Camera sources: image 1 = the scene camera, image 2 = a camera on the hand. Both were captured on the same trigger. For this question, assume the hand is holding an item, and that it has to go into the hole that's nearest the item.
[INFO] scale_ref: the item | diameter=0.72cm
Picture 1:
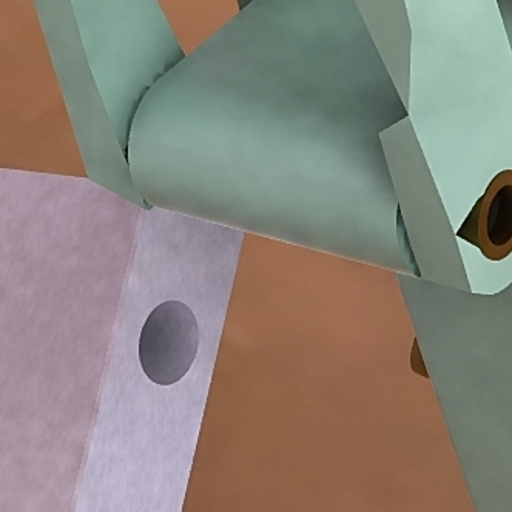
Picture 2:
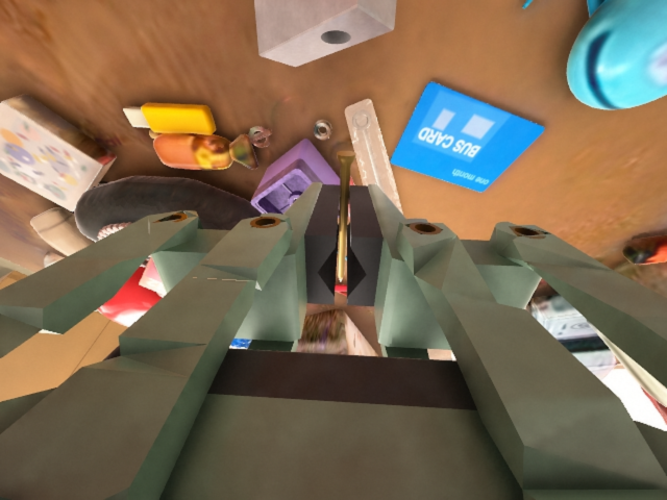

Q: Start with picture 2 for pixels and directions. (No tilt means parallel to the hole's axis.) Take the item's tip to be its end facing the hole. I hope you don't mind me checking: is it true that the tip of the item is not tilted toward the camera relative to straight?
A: No

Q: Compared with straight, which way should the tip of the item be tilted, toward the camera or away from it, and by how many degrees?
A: Away from the camera, 15.7°

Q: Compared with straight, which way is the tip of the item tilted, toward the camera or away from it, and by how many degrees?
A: Toward the camera, 15.7°

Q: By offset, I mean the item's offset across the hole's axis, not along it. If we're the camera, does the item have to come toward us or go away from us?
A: away from us

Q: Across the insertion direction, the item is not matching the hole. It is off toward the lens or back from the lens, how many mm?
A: Toward the lens, 3 mm.

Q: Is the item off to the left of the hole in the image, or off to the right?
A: It's off to the right.

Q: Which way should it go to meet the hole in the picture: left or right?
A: Left
